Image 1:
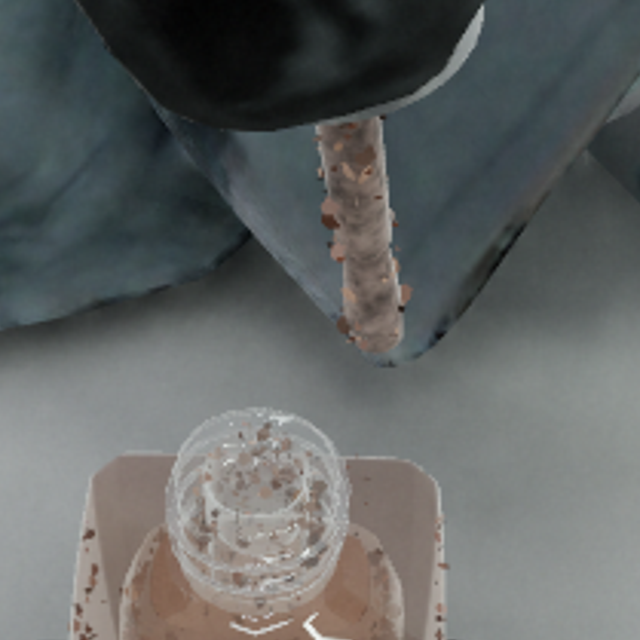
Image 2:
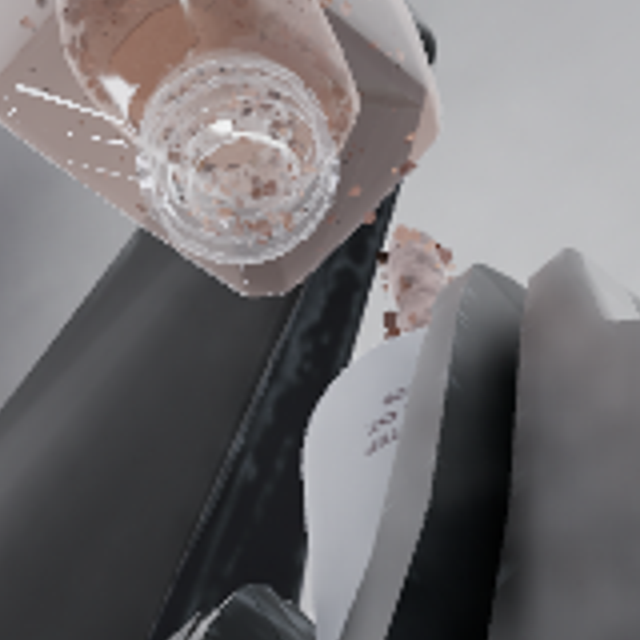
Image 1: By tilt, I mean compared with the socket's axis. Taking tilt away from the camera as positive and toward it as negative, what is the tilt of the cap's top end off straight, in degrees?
-2°
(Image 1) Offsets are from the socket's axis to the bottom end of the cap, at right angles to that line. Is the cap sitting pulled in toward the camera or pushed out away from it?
Pushed out away from the camera, 5.2 mm.
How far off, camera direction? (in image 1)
5.2 mm too far from the camera.
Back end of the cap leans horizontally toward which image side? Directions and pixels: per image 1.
Left
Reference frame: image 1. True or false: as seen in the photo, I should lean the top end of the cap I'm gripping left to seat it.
False
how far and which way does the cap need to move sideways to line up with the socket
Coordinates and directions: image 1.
7.0 mm left
